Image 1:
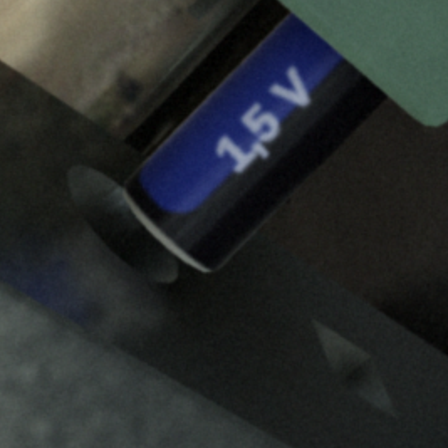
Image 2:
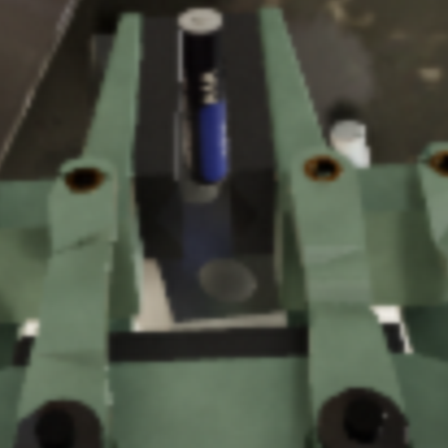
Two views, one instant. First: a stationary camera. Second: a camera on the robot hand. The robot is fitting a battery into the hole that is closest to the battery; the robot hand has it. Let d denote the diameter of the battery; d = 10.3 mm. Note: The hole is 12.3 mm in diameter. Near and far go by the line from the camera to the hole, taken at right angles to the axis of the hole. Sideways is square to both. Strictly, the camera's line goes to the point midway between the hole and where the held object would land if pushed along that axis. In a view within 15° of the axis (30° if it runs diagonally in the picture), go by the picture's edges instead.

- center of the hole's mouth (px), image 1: (123, 224)
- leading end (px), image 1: (163, 234)
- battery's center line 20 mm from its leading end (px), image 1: (334, 59)
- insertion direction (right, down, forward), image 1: [-0.76, 0.61, 0.24]
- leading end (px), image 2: (207, 174)
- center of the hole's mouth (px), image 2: (193, 185)
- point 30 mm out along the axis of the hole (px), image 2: (215, 86)
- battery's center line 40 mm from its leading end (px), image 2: (201, 32)
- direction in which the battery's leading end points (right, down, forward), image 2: [0.04, 0.77, 0.63]
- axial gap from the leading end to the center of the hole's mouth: 2.7 mm
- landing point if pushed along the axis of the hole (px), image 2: (205, 182)
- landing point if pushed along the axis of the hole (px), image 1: (140, 254)
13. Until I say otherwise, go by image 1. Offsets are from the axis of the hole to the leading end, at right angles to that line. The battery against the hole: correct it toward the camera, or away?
away
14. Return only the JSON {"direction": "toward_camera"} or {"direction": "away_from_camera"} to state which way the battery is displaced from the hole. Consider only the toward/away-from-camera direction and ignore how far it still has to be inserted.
{"direction": "toward_camera"}
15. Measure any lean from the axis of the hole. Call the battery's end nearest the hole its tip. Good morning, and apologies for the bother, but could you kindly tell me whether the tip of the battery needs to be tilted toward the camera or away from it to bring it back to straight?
Away
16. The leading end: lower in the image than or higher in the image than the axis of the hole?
lower
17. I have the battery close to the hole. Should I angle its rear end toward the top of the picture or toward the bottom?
Bottom
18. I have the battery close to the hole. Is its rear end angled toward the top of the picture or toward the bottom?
Top
